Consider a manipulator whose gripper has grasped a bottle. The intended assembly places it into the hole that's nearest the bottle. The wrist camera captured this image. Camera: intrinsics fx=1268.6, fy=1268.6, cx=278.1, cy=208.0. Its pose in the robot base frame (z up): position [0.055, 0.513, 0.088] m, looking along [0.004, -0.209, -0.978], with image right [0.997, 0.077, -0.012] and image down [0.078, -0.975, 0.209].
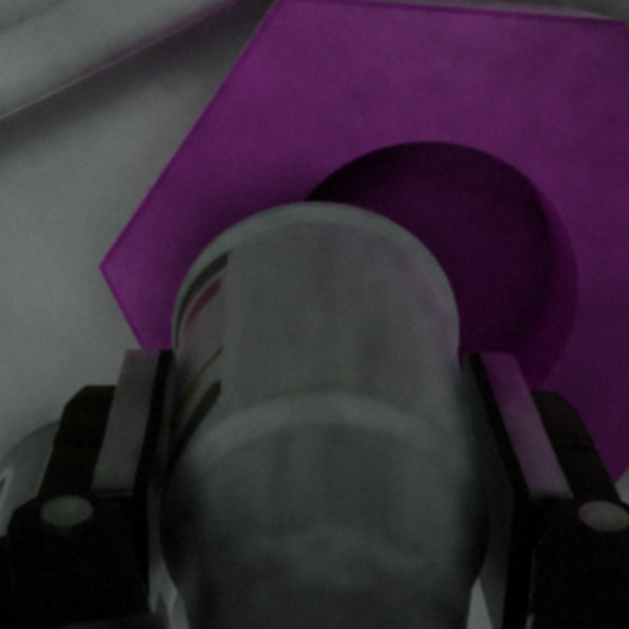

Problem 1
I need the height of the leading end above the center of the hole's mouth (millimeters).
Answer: 6 mm
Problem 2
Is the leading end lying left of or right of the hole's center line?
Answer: Left
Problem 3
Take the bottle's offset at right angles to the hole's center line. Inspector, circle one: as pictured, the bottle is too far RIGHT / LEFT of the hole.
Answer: Left
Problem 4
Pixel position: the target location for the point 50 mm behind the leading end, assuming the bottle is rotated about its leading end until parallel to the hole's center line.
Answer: [321, 459]
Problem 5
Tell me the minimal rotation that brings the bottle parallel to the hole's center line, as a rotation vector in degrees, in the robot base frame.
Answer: [-11, -1, 0]
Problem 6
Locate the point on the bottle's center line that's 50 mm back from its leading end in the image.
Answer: [324, 532]
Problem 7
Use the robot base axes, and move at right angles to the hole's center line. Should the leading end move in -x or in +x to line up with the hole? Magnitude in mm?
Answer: +x, 17 mm
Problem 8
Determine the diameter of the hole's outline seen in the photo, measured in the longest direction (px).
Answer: 308 px
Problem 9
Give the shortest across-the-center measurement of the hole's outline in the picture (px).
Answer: 293 px
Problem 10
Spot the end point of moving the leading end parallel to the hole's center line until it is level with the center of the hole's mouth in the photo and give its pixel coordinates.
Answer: [314, 318]
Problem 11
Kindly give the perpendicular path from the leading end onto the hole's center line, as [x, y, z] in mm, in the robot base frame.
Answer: [17.0, 5.5, 0.0]
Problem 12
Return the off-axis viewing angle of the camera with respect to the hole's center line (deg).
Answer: 17°
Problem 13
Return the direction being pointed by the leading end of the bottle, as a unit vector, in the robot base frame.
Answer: [-0.02, 0.19, -0.98]
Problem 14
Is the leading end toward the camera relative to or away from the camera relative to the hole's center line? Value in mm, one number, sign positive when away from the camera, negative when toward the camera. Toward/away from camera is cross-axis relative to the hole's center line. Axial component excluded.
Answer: 1
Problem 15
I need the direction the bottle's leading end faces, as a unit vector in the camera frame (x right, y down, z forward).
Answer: [0.00, -0.39, 0.92]
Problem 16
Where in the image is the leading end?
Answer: [314, 329]
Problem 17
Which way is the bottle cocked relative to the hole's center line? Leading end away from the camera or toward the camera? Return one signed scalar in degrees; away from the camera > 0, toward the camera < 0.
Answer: -11
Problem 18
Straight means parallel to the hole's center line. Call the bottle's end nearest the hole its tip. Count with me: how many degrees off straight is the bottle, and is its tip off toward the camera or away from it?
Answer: 11 degrees, toward the camera.
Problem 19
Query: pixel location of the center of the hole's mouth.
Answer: [424, 293]
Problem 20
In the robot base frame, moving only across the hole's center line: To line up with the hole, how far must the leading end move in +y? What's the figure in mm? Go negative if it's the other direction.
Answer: 6
